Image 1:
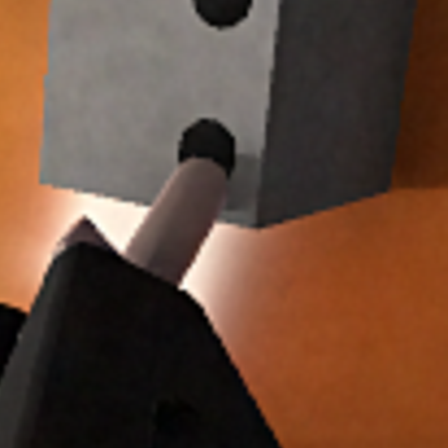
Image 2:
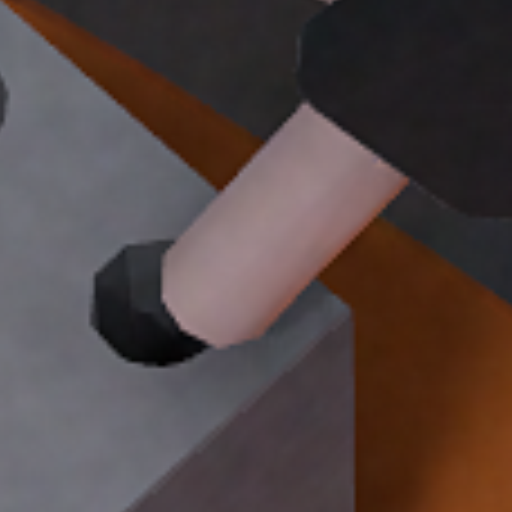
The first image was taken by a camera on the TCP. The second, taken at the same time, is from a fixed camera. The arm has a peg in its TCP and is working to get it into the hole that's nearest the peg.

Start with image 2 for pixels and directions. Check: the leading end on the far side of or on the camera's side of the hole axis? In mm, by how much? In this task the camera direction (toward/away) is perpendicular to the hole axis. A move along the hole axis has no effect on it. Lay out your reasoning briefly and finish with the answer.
Image 2: leading end at (216, 289), hole at (159, 302)
Image 1: leading end at (202, 184), hole at (207, 152)
Let g be the gap along the axis, d the offset away from image 2's camera, and s the offset to the right in image 2
s ≈ 3.1 mm
In image 2 it looks 0.4 mm out along the axis: 0.47 g + 0.88 d - 0.01 s = 0.4
In image 1 it looks 1.1 mm out along the axis: 0.51 g - 0.73 d - 0.46 s = 1.1
Solving: g = 3.2 mm, d = -1.2 mm
Answer: 1.2 mm to the camera's side

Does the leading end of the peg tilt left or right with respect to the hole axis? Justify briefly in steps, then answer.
Leading end at (216, 289)
10 mm back along its center line: (292, 209)
If it were straight, that would be at (211, 194)
The difference has a component of 79.6 px right
At about 19.84 px/mm, that's 79.6 / 19.84 = 4.0 mm
Its tail end leans asin(4.0 / 10) = 24° that way, so its leading end points left
Answer: left

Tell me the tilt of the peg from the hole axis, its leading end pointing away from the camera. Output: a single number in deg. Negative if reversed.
4

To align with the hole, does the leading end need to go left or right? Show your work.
Leading end at (216, 289), hole at (159, 302)
Gap along the axis ≈ 3.1 mm
Pushed straight in, it lands at (218, 318)
Its miss has a component of 58.2 px right
Scale that way ≈ 19.02 px/mm
Offset = 58.2 / 19.02 = 3.1 mm
Answer: left

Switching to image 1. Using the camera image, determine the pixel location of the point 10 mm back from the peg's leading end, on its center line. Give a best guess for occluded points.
(175, 228)

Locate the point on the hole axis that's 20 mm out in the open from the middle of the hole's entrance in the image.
(103, 169)

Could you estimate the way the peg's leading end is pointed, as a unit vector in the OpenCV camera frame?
[0.30, -0.52, 0.80]

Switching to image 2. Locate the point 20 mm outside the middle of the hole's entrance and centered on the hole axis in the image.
(144, 109)

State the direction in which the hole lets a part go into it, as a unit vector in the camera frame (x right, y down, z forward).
[0.06, 0.37, 0.93]

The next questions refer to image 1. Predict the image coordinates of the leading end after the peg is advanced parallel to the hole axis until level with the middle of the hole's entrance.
(216, 181)
